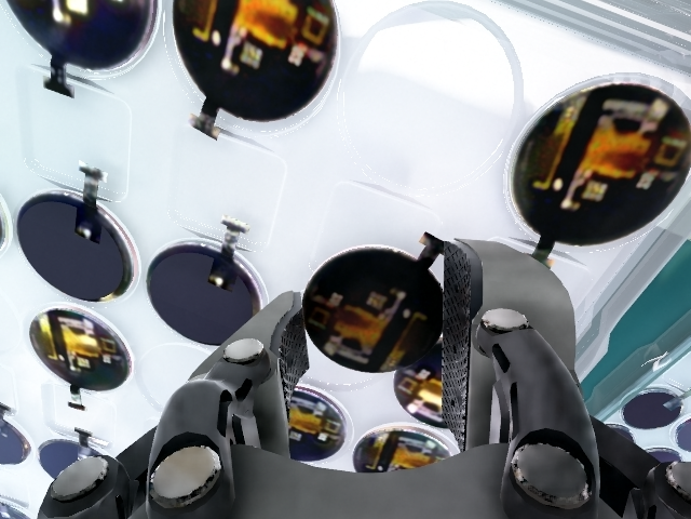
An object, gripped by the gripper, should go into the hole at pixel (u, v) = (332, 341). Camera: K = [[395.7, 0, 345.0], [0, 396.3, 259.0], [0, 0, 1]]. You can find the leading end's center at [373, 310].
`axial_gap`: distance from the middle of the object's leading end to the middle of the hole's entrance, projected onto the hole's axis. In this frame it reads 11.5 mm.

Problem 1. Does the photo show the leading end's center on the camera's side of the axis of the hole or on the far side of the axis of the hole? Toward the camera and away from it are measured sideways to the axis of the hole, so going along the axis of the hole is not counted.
camera's side

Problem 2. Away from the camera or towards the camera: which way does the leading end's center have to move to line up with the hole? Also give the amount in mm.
away, 26 mm

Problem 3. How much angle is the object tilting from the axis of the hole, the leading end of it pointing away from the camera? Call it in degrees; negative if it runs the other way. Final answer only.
5

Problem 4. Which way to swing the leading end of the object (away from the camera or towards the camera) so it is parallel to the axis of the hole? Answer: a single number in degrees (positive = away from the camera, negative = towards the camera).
-5

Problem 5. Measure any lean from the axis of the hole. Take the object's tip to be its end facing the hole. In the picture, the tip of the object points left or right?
left

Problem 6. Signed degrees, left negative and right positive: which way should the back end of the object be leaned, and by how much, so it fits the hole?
-3°
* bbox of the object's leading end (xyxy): [303, 243, 445, 367]
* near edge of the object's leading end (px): [387, 245]
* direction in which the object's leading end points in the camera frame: [0.07, -0.39, 0.92]
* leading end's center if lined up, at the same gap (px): [327, 361]
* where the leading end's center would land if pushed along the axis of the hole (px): [375, 291]
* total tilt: 5°
